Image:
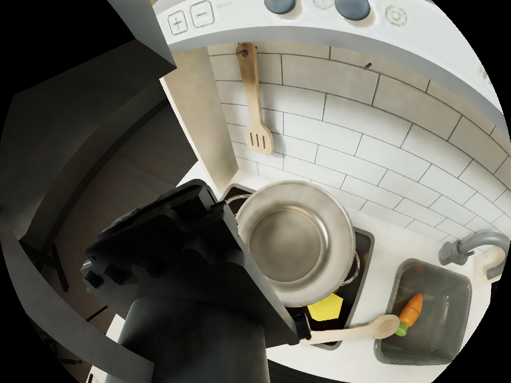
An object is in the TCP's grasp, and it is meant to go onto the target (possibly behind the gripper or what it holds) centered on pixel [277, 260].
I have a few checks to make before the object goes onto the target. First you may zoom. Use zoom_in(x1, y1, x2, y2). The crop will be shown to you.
zoom_in(140, 73, 450, 383)
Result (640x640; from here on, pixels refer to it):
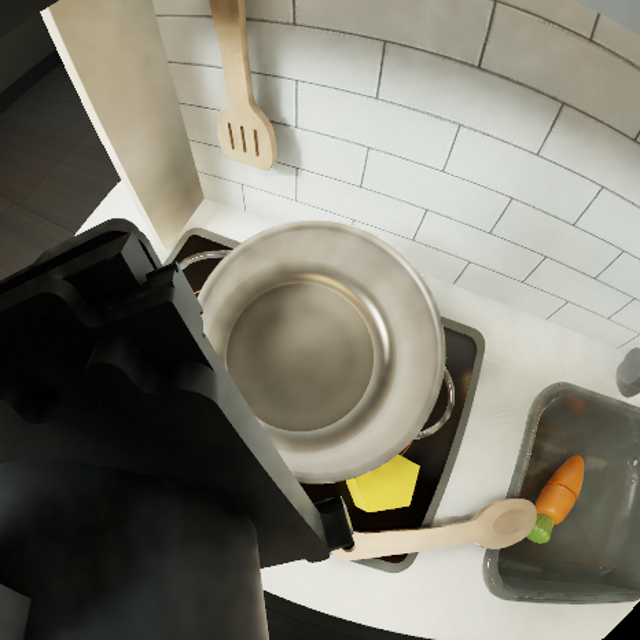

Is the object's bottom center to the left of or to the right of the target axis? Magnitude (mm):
11.4 mm right

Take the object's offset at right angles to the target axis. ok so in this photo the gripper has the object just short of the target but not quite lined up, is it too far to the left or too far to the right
too far to the right

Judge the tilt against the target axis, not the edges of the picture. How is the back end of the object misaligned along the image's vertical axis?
Tilted down

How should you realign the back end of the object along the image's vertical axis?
Tilt it up

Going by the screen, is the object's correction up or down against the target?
The correction is down on the screen.

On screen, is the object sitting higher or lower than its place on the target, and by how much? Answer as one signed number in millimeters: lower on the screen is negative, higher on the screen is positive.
+4.6 mm

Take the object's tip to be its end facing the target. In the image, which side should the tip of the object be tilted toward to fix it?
Right
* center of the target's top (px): (284, 386)
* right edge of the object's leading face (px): (383, 350)
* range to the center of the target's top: 26.9 cm
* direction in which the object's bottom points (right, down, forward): [-0.04, 0.37, 0.93]
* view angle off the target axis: 12°

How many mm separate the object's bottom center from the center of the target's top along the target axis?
Hard to tell when looking along the axis: probably 39 to 67 mm. A look from the side would settle it.
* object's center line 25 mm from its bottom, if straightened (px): (304, 342)
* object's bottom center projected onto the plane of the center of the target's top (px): (300, 379)
